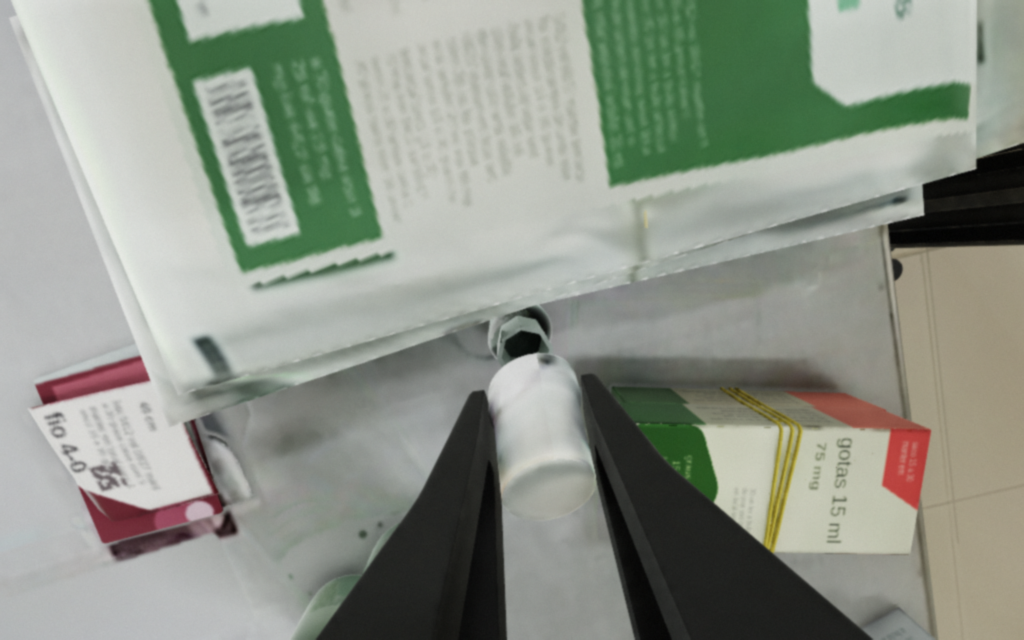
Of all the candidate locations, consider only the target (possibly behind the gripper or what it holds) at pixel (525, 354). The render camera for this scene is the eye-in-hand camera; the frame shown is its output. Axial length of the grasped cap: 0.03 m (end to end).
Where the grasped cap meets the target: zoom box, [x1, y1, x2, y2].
[380, 240, 630, 490]
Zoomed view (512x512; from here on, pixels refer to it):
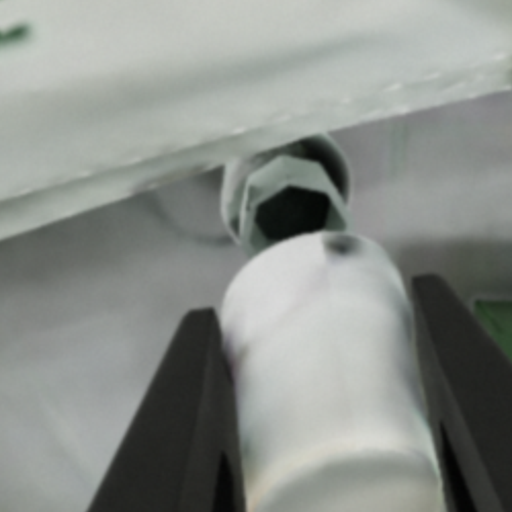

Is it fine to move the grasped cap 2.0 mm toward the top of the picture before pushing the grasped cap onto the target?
Not yet. Swing the grasped cap's back end 3° to the left and 24° toward the top of the picture, pivoting on its leading end. Then make that move, and guide it straight on.

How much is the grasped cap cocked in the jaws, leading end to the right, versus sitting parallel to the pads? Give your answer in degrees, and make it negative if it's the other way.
-2
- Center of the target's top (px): [297, 233]
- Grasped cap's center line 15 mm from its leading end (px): [326, 396]
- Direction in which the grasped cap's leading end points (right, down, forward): [-0.07, -0.53, 0.84]
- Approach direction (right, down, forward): [-0.02, -0.14, 0.99]
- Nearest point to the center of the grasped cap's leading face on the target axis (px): [309, 284]
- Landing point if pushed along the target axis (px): [299, 246]
